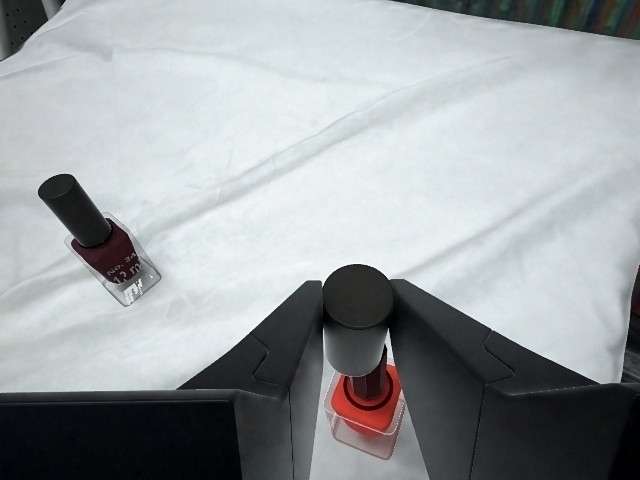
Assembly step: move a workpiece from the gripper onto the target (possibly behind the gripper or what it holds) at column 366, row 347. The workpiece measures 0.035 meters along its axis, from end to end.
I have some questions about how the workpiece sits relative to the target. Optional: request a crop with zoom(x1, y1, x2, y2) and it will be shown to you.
zoom(250, 220, 450, 420)
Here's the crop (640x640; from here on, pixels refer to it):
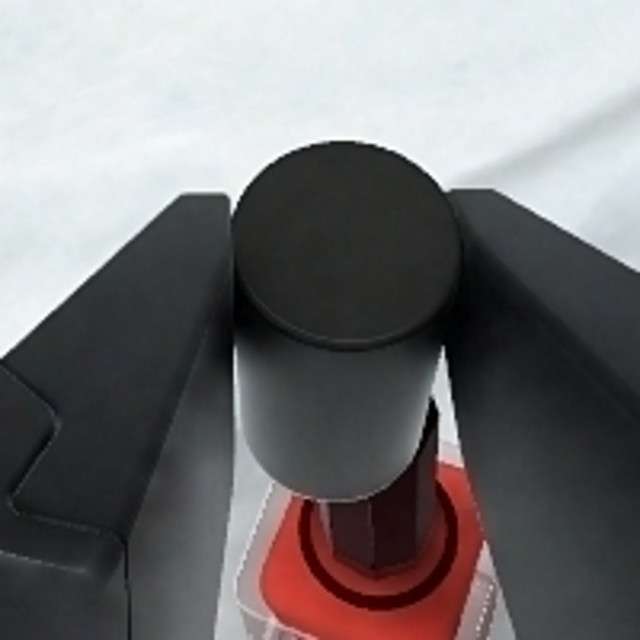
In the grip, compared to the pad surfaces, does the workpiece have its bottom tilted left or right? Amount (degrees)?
right, 2°
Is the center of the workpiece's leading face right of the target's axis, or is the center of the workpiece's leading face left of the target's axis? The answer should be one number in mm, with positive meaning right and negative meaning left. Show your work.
Bottom at [331, 411], target at [373, 409]
Gap along the axis ≈ 6.2 mm
Pushed straight on, it lands at [333, 439]
Its miss has a component of 41.2 px left
Scale that way ≈ 10.41 px/mm
Offset = 41.2 / 10.41 = 4.0 mm
=> -4.0
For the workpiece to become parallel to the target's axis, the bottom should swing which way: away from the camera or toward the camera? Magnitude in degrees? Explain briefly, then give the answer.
Bottom at [331, 411]
30 mm back along its center line: [343, 266]
If it were straight, that would be at [315, 240]
The difference has a component of 26.0 px toward the camera
At about 11.6 px/mm, that's 26.0 / 11.6 = 2.2 mm
Its rear end leans asin(2.2 / 30) = 4° that way, so its bottom points away from the camera
=> toward, 4°
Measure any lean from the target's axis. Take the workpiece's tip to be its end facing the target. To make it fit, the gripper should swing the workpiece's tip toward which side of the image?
Right
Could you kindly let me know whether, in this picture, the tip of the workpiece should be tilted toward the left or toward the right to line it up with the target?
The tip should be tilted toward the right.
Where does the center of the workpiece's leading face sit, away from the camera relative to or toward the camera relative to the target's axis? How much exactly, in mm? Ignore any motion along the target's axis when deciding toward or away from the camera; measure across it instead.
toward, 2.9 mm
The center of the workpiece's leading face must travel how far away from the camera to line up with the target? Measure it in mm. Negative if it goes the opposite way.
2.9
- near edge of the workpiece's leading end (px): [335, 503]
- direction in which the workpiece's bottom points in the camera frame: [0.04, 0.57, 0.82]
